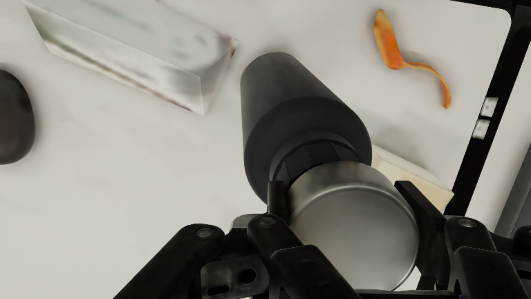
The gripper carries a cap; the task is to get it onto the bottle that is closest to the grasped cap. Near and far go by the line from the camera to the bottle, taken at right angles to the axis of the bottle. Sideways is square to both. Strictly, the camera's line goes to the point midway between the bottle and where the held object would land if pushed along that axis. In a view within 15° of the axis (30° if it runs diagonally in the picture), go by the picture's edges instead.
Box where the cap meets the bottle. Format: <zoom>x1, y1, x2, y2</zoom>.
<zoom>270, 109, 460, 299</zoom>
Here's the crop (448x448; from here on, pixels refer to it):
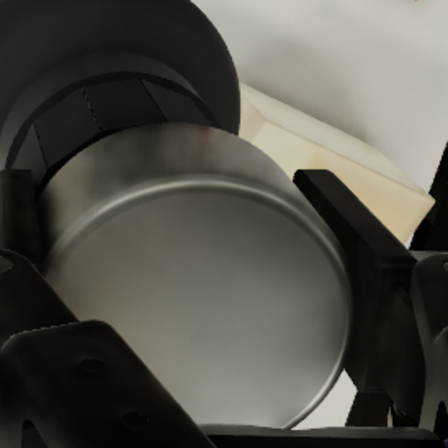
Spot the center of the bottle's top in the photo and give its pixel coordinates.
(143,234)
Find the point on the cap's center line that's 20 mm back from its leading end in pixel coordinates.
(186,316)
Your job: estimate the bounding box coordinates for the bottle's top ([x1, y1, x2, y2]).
[22, 123, 260, 336]
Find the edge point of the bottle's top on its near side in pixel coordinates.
(94,135)
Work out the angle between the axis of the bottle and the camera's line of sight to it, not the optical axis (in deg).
33 degrees
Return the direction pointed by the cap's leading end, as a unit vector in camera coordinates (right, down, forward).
[0.03, -0.29, 0.96]
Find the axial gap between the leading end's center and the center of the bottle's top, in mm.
5.5 mm
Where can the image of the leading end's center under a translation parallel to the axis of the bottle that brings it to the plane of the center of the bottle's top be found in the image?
(158,241)
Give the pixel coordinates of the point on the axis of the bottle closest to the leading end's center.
(150,250)
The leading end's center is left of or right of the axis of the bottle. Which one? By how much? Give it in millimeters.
right, 1.9 mm
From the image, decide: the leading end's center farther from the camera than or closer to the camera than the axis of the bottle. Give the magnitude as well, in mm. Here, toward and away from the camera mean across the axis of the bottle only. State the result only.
farther, 2.6 mm
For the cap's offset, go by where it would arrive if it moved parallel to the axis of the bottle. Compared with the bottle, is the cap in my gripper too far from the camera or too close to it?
It's too far from the camera.
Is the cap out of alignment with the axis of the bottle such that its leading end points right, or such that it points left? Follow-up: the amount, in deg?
right, 4 degrees
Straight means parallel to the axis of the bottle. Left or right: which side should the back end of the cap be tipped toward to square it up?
Right
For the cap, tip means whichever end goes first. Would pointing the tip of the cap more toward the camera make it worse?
No
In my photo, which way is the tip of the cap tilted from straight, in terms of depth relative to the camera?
Away from the camera
